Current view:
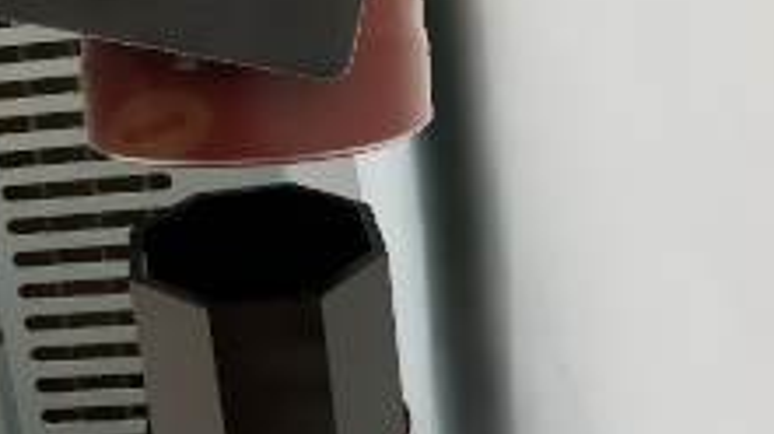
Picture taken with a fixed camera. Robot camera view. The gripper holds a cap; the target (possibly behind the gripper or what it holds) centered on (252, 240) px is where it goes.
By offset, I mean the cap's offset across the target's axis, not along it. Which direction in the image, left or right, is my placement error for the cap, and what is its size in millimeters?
Right, 2 mm
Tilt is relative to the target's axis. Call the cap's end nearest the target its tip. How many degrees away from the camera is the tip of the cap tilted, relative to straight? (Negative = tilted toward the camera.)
-16°
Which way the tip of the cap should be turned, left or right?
It should be turned to the right.
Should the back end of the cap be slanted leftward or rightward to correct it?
It should be slanted leftward.
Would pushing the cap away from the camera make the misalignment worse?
No
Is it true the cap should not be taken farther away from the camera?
No
